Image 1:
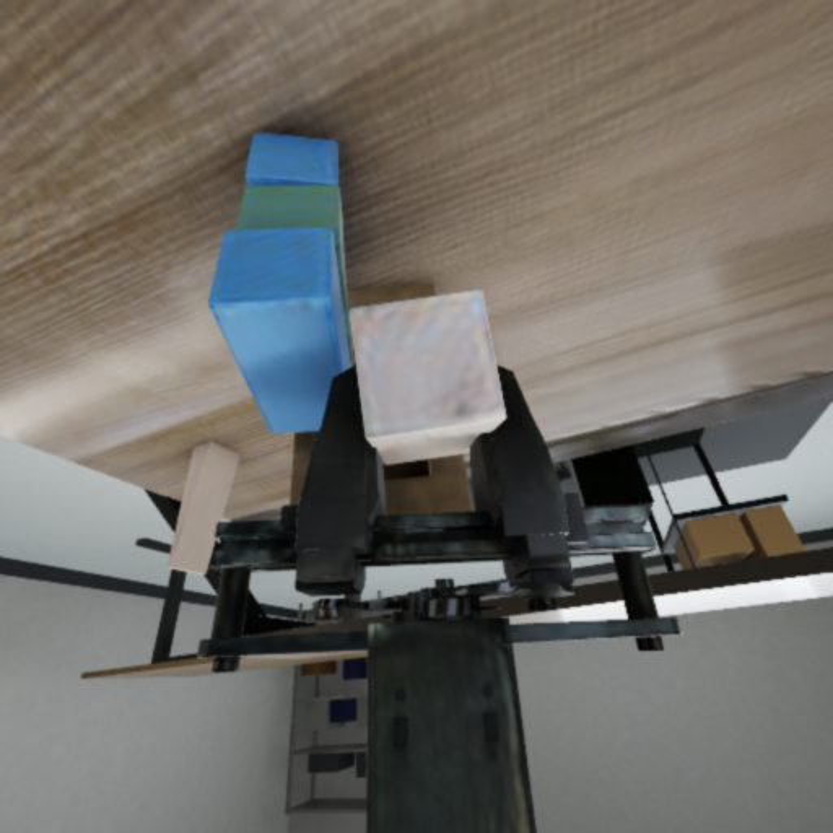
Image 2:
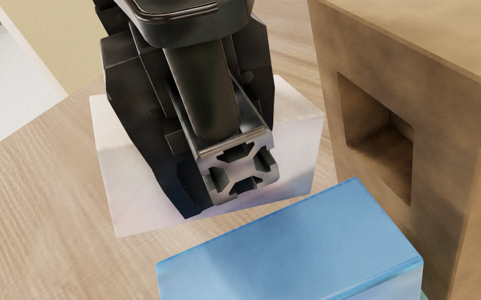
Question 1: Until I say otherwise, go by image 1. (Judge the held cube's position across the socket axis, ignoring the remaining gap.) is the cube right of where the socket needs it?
yes
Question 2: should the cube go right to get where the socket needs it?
no
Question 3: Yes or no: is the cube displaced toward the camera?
Yes
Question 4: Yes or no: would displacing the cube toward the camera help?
No
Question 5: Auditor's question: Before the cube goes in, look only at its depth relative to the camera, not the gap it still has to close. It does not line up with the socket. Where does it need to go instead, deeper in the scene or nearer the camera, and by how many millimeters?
Deeper in the scene, 3.8 mm
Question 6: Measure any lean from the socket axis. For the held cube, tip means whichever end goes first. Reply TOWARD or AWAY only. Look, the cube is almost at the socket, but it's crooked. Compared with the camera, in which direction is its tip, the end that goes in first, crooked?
AWAY
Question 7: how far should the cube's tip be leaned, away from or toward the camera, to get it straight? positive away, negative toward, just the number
-21°
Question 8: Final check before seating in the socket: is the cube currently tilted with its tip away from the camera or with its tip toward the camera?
It is tilted with its tip 21° away from the camera.
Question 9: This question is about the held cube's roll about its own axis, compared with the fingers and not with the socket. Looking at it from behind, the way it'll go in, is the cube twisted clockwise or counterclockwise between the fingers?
counterclockwise
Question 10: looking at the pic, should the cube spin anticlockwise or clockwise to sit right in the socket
clockwise
